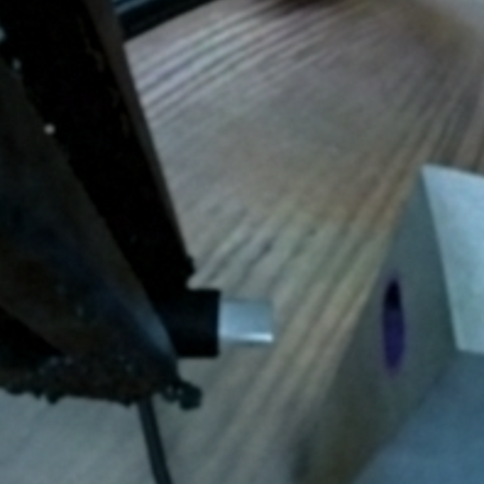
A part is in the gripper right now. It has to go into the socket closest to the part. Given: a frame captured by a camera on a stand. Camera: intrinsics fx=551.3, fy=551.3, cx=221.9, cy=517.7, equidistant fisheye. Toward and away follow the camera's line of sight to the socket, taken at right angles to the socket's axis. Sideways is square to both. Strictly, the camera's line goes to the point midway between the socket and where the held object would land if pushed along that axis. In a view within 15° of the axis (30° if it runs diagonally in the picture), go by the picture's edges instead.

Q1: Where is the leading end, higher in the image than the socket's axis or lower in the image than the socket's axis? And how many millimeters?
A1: lower, 1.9 mm
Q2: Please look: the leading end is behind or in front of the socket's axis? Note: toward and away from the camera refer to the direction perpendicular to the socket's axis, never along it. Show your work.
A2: Leading end at (273, 323), socket at (392, 323)
Gap along the axis ≈ 15.3 mm
Pushed straight in, it lands at (373, 333)
Its miss has a component of 17.6 px away from the viewer
Scale that way ≈ 1.88 px/mm
Offset = 17.6 / 1.88 = 9.4 mm
Final answer: behind
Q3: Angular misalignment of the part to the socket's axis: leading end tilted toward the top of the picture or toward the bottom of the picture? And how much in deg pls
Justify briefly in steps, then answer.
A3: Leading end at (273, 323)
10 mm back along its center line: (205, 322)
If it were straight, that would be at (205, 318)
The difference has a component of 3.9 px toward the bottom of the picture
At about 6.63 px/mm, that's 3.9 / 6.63 = 0.6 mm
Its back end leans asin(0.6 / 10) = 3° that way, so its leading end points toward the top of the picture
Final answer: up, 3°
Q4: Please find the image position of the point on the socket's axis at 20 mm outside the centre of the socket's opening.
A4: (244, 307)
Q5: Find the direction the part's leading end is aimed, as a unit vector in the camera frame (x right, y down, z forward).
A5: [1.00, 0.03, -0.08]
